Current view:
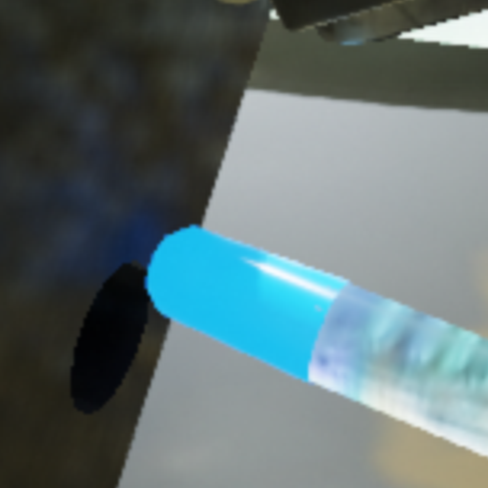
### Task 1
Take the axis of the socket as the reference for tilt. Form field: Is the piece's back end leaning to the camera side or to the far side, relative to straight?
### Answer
The back end leans 2.7° to the far side.
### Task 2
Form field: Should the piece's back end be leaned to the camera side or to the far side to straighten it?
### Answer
The back end should be leaned 2.7° to the camera side.
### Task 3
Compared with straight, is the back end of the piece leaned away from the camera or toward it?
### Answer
Away from the camera
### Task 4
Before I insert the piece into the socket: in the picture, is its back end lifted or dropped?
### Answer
Dropped
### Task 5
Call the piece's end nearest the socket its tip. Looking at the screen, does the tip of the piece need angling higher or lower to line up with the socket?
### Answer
Lower
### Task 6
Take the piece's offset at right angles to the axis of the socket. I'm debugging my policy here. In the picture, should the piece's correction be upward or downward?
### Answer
Downward
